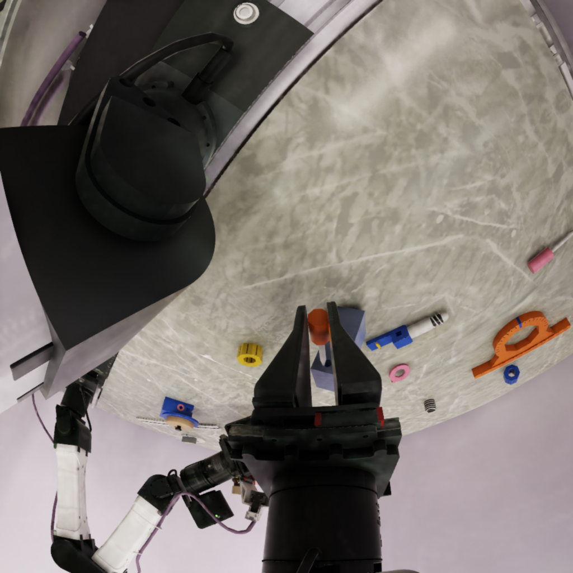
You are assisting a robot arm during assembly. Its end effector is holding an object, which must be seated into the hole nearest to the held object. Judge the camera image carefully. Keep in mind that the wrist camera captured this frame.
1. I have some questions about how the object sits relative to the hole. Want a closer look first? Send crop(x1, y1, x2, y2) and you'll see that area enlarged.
crop(270, 300, 370, 400)
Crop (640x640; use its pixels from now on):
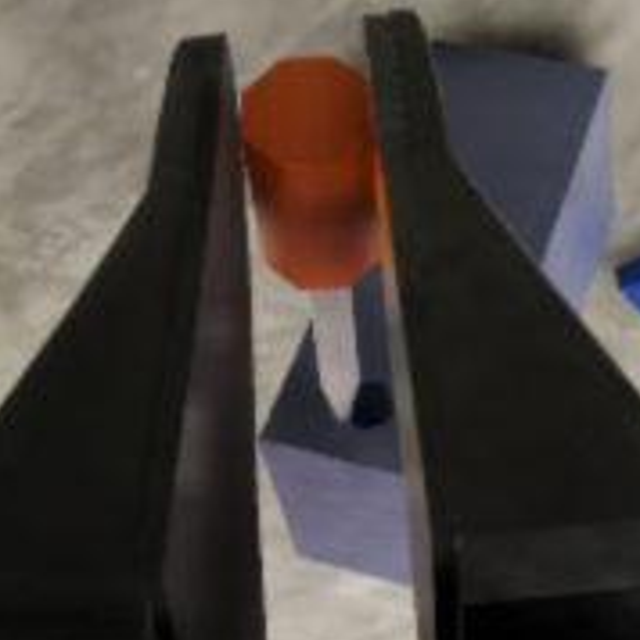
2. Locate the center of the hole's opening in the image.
[368, 405]
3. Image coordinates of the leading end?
[343, 414]
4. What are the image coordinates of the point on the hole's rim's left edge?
[341, 411]
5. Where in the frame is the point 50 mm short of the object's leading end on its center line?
[322, 230]
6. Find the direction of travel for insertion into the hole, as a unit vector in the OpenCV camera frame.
[0.23, 0.70, 0.68]
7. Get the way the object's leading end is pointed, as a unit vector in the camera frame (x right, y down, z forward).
[0.16, 0.65, 0.74]
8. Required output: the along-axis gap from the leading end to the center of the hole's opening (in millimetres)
3 mm
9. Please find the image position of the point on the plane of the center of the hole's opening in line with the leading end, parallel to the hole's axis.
[346, 426]
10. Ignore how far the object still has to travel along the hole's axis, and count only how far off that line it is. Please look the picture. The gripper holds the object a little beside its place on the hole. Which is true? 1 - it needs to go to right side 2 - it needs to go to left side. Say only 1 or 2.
1
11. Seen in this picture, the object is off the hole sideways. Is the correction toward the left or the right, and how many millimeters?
Toward the right, 4 mm
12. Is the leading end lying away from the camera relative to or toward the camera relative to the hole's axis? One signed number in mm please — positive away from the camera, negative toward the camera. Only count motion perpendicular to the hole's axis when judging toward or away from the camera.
-2
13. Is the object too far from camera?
No
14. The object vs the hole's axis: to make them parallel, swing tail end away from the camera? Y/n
Yes
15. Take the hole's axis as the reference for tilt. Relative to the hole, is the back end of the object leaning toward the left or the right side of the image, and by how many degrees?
Toward the right side, 4 degrees
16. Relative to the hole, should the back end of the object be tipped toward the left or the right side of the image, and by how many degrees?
Toward the left side, 4 degrees
